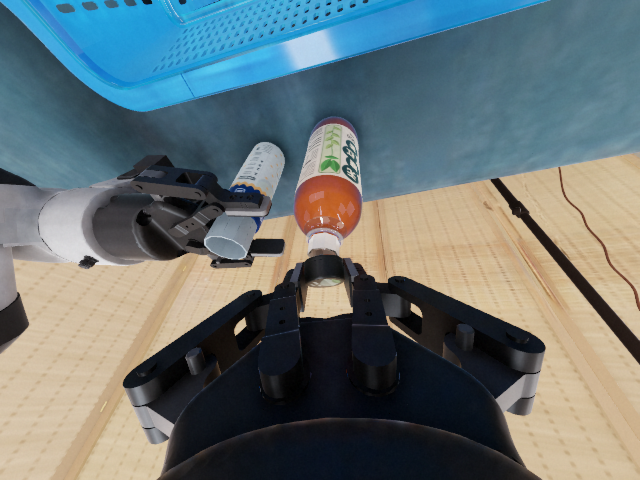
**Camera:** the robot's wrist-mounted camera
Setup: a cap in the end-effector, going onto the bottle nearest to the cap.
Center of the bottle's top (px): (323, 256)
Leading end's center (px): (323, 261)
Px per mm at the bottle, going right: 1.3
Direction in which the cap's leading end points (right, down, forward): [-0.09, -0.88, 0.46]
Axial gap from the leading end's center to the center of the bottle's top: 3.9 mm
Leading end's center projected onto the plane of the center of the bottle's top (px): (323, 257)

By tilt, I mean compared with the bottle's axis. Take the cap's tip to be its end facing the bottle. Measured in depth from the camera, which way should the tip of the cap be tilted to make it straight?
Away from the camera

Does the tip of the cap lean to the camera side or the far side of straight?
It leans to the camera side, by 9°.
